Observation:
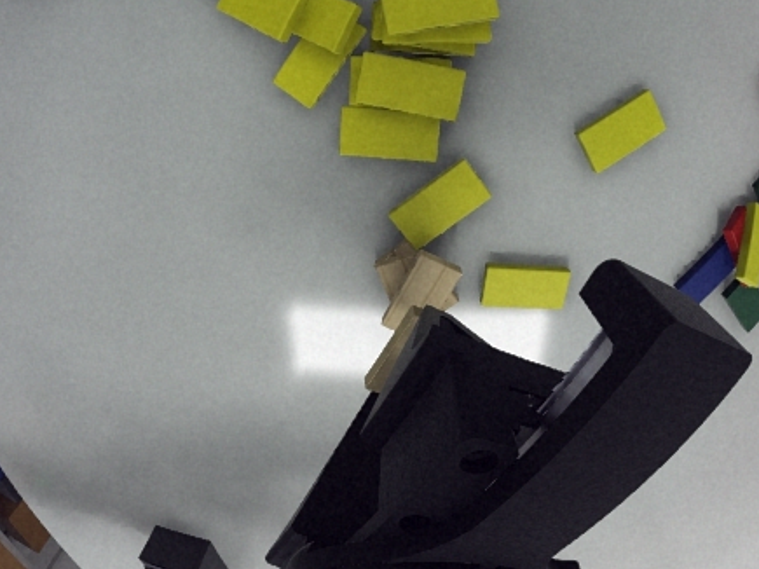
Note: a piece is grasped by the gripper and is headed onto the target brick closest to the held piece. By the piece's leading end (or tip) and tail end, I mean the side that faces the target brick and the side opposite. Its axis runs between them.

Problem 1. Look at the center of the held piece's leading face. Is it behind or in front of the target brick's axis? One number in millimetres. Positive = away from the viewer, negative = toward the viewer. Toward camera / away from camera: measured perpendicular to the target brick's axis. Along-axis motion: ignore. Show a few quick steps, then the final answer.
Leading end at (409, 350), target brick at (420, 300)
Gap along the axis ≈ 30.2 mm
Pushed straight on, it lands at (411, 311)
Its miss has a component of 10.2 px away from the viewer
Scale that way ≈ 1.94 px/mm
Offset = 10.2 / 1.94 = 5.3 mm
Answer: +5.3
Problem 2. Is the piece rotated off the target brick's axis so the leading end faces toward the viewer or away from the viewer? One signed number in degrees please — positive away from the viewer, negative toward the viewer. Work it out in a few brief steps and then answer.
Leading end at (409, 350)
10 mm back along its center line: (414, 367)
If it were straight, that would be at (409, 366)
The difference has a component of 2.1 px away from the viewer
At about 2.11 px/mm, that's 2.1 / 2.11 = 1.0 mm
Its tail end leans asin(1.0 / 10) = 6° that way, so its leading end points toward the viewer
Answer: -6
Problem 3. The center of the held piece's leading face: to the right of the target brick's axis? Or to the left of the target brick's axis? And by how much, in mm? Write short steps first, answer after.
Leading end at (409, 350), target brick at (420, 300)
Gap along the axis ≈ 30.2 mm
Pushed straight on, it lands at (411, 311)
Its miss has a component of 9.2 px to the left
Scale that way ≈ 2.28 px/mm
Offset = 9.2 / 2.28 = 4.0 mm
Answer: 4.0 mm left
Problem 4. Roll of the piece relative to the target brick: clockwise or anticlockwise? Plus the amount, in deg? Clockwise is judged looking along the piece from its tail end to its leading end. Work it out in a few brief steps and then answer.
Across its leading end, its midline runs from (386, 343) to (432, 357)
Matched to the target brick, that would run from (385, 343) to (432, 356)
So it's rolled about 2° clockwise
Answer: 2° clockwise
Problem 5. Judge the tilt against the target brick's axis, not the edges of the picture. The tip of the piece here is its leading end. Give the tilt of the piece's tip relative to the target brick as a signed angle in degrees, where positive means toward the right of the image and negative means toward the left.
-10°
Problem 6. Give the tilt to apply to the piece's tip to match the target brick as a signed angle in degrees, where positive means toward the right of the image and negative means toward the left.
+10°
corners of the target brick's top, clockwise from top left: (420, 253), (463, 273), (420, 342), (379, 325)
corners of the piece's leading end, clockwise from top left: (411, 303), (458, 319), (408, 389), (363, 377)
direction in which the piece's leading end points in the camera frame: [-0.14, -0.32, 0.94]
